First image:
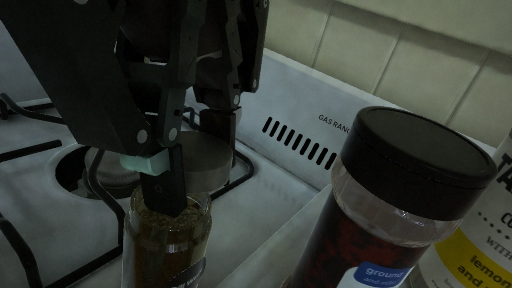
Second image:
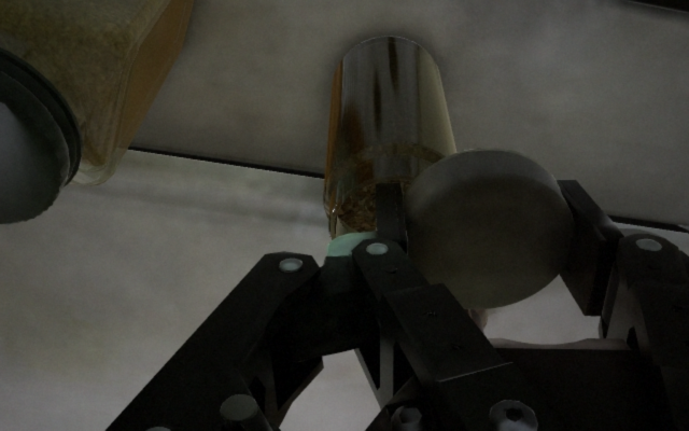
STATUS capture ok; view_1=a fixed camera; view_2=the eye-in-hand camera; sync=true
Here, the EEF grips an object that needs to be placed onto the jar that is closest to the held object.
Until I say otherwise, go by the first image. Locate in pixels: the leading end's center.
[190, 169]
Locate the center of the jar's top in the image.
[172, 200]
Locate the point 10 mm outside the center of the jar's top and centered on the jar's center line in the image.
[174, 184]
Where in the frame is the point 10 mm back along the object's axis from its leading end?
[191, 154]
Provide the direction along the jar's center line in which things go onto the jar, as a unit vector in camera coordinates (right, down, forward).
[-0.24, 0.84, 0.49]
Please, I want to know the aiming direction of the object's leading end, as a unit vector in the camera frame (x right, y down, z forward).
[-0.15, 0.88, 0.46]
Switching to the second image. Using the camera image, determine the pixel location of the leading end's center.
[478, 218]
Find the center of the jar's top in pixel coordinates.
[395, 229]
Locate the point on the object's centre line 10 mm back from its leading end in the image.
[484, 240]
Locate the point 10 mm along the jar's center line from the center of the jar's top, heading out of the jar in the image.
[397, 253]
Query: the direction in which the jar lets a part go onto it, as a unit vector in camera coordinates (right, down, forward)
[0.02, -0.66, 0.75]
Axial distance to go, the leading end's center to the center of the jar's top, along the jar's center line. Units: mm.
2.9 mm
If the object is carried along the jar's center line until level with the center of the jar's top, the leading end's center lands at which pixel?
[476, 211]
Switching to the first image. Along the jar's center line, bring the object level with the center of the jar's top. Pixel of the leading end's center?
[189, 174]
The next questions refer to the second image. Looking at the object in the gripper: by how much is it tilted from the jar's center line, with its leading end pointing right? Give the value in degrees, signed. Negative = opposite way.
-1
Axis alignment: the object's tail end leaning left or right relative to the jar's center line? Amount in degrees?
right, 1°
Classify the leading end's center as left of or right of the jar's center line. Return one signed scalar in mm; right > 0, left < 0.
23.4
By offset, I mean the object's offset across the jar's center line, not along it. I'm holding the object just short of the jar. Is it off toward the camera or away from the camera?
It's off toward the camera.
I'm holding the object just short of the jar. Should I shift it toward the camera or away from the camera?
I should shift it away from the camera.
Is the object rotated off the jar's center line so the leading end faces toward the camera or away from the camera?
away
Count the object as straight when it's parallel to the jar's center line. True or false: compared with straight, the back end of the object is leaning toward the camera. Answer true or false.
true
